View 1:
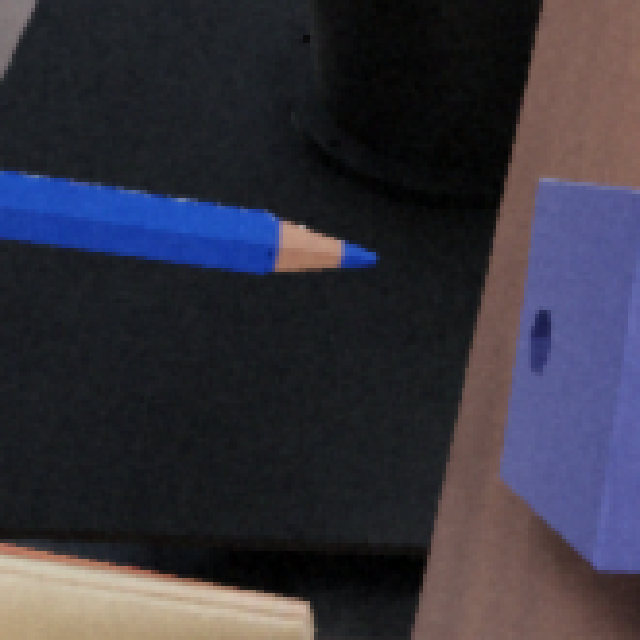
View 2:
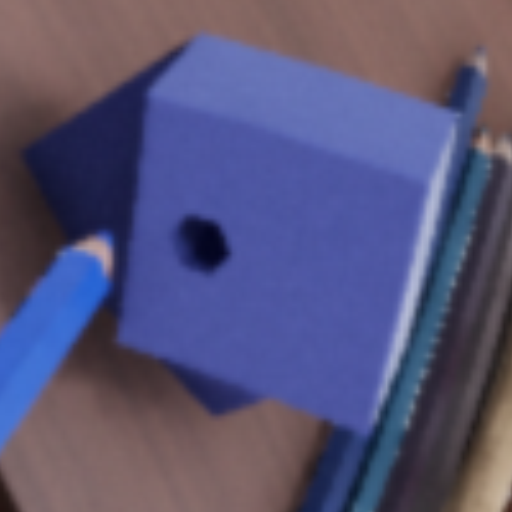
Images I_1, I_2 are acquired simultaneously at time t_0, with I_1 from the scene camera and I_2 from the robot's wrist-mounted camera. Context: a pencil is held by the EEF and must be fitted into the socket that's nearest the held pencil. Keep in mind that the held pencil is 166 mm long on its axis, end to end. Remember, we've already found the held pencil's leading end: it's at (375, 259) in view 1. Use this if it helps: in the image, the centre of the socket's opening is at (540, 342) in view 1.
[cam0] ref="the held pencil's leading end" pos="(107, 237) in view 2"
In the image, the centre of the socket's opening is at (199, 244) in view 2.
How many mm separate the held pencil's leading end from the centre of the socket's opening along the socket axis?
18.3 mm

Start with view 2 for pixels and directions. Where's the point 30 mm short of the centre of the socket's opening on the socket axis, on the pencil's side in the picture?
(128, 346)

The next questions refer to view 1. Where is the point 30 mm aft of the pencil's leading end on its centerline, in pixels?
(82, 215)

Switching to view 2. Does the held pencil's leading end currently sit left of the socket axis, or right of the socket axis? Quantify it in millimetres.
left, 8.6 mm

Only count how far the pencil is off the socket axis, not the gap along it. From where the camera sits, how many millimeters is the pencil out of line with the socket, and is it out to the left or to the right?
8.6 mm, to the left

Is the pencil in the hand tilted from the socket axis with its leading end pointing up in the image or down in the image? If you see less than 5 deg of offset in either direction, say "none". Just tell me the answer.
none

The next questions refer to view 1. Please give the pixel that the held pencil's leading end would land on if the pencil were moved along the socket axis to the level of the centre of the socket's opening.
(530, 278)

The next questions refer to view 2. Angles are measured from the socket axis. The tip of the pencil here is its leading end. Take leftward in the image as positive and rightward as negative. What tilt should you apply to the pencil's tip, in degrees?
-2°

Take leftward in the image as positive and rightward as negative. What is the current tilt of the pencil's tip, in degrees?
2°

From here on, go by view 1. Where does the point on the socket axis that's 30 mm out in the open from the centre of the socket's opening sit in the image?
(267, 314)

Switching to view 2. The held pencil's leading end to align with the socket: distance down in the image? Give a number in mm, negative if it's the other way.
5.0

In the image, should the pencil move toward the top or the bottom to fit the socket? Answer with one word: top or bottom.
bottom

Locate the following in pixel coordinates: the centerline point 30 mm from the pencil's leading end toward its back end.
(30, 345)

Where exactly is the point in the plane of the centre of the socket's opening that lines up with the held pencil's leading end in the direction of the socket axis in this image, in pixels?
(151, 181)

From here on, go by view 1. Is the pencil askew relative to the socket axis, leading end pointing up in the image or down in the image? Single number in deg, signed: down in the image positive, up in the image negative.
1

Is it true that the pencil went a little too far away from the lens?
Yes
